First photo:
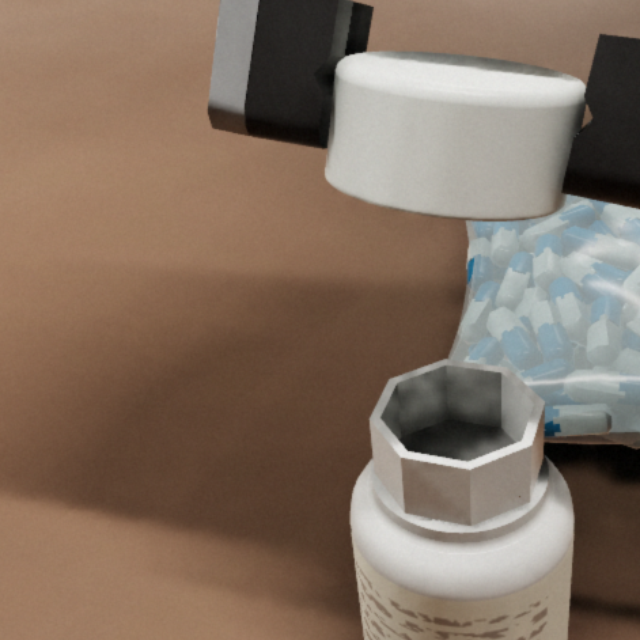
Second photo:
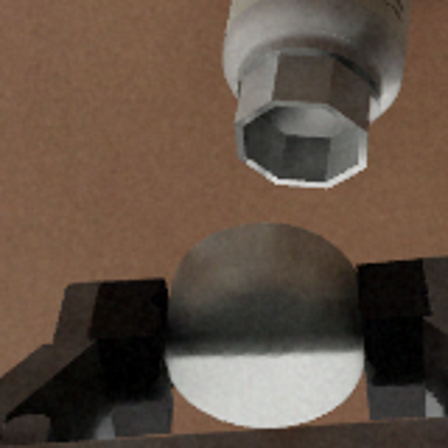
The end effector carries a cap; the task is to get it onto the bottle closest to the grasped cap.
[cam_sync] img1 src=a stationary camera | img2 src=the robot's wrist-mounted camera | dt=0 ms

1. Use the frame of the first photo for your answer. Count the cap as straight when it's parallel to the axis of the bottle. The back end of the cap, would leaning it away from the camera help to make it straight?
No

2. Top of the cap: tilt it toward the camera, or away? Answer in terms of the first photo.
Toward

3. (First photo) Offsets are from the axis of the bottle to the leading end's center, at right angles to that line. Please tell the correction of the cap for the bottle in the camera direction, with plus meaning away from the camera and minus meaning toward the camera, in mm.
-3 mm

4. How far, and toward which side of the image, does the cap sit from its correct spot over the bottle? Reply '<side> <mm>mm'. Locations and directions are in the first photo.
left 1mm

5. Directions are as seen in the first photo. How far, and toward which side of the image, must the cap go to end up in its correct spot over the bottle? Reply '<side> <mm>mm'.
right 1mm

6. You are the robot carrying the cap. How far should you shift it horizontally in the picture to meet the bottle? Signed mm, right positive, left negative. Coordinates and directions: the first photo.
+1 mm

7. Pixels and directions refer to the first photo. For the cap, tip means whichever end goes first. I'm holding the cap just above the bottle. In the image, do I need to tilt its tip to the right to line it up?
Yes

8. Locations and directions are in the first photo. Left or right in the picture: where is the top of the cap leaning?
Right
